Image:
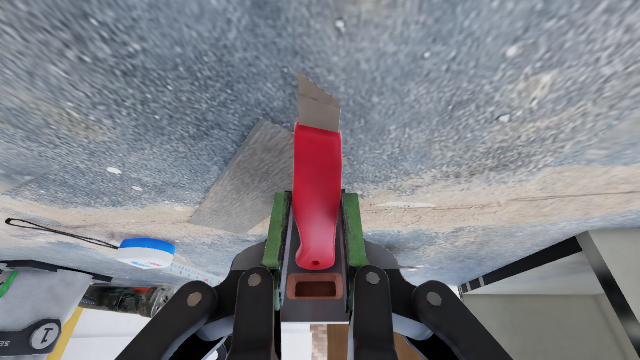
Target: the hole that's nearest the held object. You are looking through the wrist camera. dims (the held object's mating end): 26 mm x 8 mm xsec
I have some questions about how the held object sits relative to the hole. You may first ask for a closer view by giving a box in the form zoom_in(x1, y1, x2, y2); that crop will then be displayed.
zoom_in(250, 160, 410, 320)
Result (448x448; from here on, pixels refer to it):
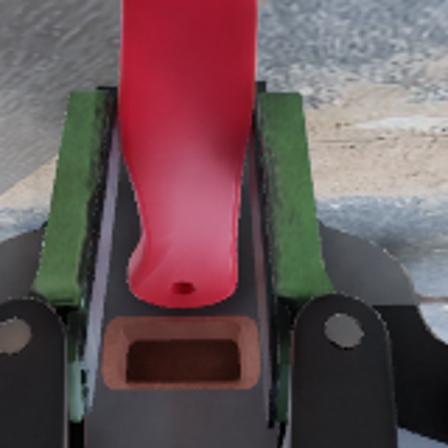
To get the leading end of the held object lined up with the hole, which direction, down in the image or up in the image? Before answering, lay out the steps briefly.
Leading end at (182,294), hole at (181,352)
Gap along the axis ≈ 2.9 mm
Pushed straight in, it lands at (182,297)
Its miss has a component of 54.4 px up in the image
Scale that way ≈ 4.19 px/mm
Offset = 54.4 / 4.19 = 13.0 mm
Final answer: down
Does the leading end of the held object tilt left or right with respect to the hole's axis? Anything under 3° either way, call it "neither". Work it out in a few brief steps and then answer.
Leading end at (182,294)
50 mm back along its center line: (182,196)
If it were straight, that would be at (176,235)
The difference has a component of 5.2 px right
At about 5.14 px/mm, that's 5.2 / 5.14 = 1.0 mm
Its back end leans asin(1.0 / 50) = 1° that way, so its leading end points left
Final answer: neither
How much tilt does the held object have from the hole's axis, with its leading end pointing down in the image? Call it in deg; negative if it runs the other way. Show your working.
Leading end at (182,294)
50 mm back along its center line: (182,196)
If it were straight, that would be at (176,235)
The difference has a component of 40.4 px up in the image
At about 5.01 px/mm, that's 40.4 / 5.01 = 8.1 mm
Its back end leans asin(8.1 / 50) = 9° that way, so its leading end points down in the image
Final answer: +9
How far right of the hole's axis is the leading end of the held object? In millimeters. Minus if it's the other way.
+0.2
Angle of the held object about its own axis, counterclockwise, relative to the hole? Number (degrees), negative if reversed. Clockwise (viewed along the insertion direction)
0
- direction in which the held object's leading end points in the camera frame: [-0.01, 0.65, 0.76]
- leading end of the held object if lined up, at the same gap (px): (180,350)
